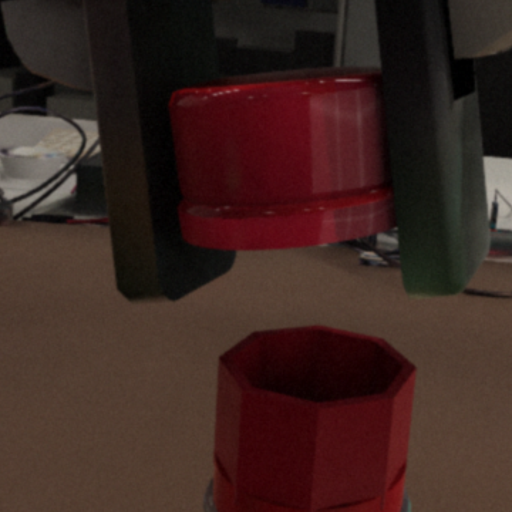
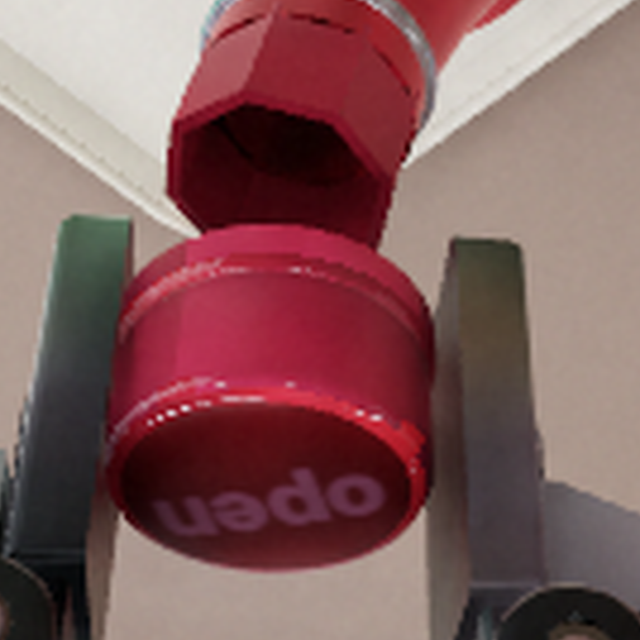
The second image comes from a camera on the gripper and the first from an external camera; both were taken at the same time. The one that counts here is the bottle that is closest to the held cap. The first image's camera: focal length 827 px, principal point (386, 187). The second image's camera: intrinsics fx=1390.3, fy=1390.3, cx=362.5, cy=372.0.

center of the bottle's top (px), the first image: (318, 362)
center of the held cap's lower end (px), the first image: (303, 219)
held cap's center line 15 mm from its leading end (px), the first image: (290, 97)
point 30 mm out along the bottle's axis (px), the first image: (337, 120)
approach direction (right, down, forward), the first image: [-0.09, 0.97, 0.21]
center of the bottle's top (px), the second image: (277, 189)
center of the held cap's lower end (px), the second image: (276, 339)
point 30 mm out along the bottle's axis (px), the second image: (195, 421)
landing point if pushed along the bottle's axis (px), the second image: (315, 216)
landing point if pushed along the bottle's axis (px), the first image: (294, 348)
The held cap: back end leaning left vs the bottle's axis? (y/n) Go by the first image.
yes
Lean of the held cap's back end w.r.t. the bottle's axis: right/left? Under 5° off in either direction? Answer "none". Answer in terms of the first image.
left
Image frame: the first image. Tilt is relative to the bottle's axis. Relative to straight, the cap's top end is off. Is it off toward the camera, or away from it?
away
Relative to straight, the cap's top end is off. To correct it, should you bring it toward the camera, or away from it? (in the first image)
toward
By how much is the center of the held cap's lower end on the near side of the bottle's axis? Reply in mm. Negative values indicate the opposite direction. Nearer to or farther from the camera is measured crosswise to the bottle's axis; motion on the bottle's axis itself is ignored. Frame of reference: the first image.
-4
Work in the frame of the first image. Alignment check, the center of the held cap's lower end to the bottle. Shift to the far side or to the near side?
near side
